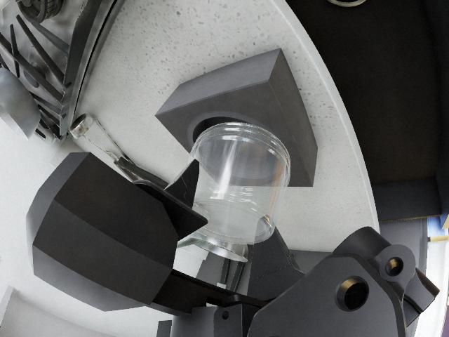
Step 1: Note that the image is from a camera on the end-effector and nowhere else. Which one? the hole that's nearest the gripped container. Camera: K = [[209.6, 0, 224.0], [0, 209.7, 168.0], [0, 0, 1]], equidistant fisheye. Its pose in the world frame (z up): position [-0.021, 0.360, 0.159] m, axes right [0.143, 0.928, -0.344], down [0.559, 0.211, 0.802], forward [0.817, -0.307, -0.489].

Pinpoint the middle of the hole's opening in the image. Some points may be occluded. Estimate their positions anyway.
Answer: [235, 152]

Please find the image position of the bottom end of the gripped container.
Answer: [241, 159]

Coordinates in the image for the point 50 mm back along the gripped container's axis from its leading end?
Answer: [228, 210]

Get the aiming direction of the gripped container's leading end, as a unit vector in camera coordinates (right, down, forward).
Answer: [0.23, -0.75, 0.62]

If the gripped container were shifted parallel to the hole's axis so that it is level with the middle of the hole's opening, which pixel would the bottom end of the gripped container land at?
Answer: [244, 152]

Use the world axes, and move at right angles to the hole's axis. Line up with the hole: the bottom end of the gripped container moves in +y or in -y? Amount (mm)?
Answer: -y, 8 mm

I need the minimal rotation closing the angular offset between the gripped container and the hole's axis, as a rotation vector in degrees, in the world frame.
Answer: [8, 7, 0]

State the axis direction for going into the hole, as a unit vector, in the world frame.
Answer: [0.00, 0.00, -1.00]

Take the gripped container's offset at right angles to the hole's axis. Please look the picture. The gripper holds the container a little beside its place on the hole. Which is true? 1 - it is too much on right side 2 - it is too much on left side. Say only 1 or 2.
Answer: 1

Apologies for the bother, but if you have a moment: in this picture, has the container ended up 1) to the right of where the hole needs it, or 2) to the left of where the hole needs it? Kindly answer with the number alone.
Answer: 1

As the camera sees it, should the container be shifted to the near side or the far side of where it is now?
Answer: the far side

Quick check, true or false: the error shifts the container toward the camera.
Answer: True

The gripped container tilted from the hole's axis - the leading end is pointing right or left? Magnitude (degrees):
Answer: left, 5°

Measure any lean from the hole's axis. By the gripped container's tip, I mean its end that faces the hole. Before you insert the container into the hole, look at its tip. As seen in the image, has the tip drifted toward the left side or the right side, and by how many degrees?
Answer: The left side, 5 degrees

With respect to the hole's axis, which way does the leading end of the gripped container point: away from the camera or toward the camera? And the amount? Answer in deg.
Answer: away, 9°

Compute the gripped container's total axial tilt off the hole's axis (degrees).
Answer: 10°
